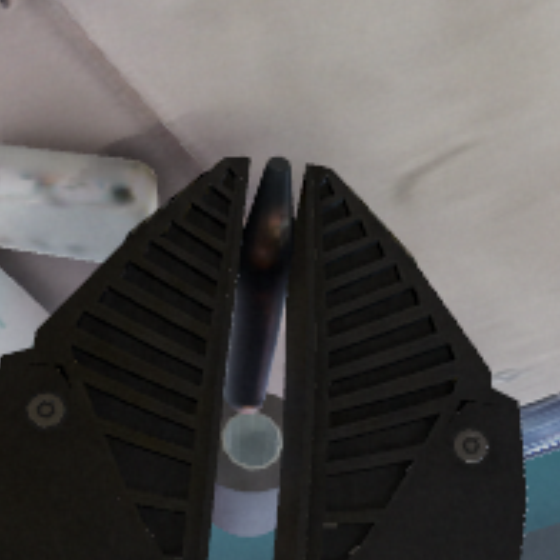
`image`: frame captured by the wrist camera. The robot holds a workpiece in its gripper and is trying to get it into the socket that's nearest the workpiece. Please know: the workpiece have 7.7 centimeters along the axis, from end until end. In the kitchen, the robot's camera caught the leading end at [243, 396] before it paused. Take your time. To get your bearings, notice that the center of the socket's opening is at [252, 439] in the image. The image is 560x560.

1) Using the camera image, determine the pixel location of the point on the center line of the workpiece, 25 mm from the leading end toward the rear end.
[252, 342]

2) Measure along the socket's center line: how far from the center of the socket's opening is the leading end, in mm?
22 mm

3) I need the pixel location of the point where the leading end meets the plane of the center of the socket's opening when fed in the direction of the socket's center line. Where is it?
[242, 432]

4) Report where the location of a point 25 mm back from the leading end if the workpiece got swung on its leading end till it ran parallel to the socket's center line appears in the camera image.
[245, 342]

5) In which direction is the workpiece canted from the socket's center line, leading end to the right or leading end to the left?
left

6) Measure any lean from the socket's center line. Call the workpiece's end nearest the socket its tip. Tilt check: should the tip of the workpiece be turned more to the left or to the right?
right
